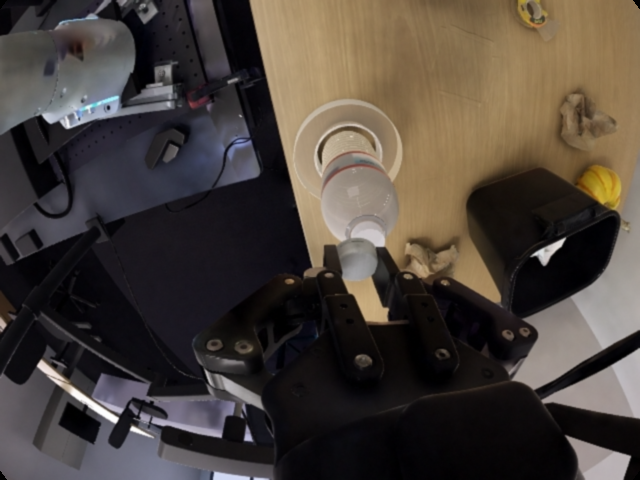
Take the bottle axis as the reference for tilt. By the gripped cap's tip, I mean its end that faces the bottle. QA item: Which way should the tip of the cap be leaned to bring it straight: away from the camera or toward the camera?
The tip should be leaned 5° away from the camera.

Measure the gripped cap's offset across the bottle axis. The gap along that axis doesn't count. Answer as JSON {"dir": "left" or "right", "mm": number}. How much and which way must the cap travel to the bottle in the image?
{"dir": "right", "mm": 10}

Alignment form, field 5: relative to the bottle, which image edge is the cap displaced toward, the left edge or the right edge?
Left edge

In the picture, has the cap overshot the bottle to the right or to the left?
It has overshot to the left.
